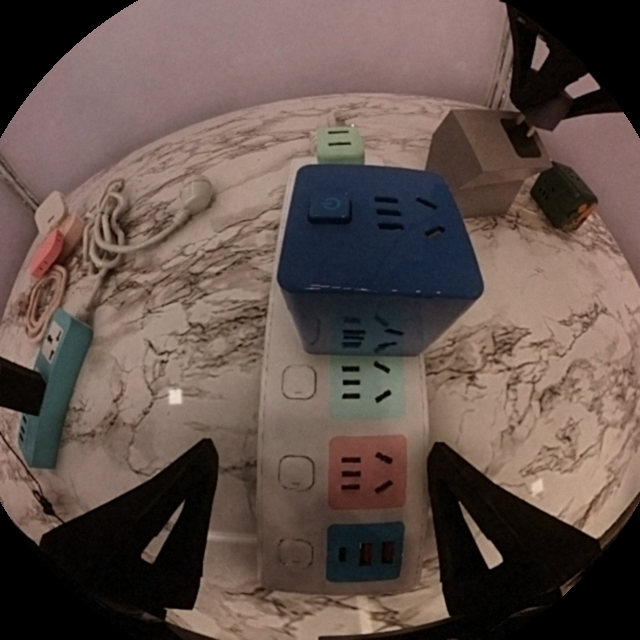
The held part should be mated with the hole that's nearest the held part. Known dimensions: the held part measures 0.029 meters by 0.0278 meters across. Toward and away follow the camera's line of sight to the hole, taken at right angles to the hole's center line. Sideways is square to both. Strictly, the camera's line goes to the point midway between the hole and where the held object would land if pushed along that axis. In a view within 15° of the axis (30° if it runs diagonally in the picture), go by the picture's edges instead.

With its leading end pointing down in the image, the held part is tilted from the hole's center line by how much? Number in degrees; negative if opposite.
+14
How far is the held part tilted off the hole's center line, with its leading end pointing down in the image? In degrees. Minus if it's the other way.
+14
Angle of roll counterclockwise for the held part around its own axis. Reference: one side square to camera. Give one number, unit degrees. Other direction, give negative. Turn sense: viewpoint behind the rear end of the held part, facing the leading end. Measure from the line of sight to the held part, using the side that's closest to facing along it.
-30
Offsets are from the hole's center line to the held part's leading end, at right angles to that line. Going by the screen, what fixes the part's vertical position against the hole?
Bring it lower
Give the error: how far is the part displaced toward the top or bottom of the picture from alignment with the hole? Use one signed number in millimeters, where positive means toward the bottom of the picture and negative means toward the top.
-5 mm
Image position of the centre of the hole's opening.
x=521, y=137
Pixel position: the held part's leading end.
x=522, y=129
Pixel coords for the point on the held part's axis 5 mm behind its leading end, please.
x=525, y=125
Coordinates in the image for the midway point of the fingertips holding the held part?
x=529, y=108
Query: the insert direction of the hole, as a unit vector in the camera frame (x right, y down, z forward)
[0.03, -0.15, 0.99]
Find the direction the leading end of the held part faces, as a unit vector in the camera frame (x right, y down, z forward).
[0.04, 0.16, 0.99]
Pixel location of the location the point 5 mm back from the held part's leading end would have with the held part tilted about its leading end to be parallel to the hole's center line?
x=526, y=127
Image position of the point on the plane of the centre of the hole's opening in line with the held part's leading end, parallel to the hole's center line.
x=518, y=132
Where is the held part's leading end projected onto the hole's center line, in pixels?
x=525, y=135
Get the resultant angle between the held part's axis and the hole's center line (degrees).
18 degrees
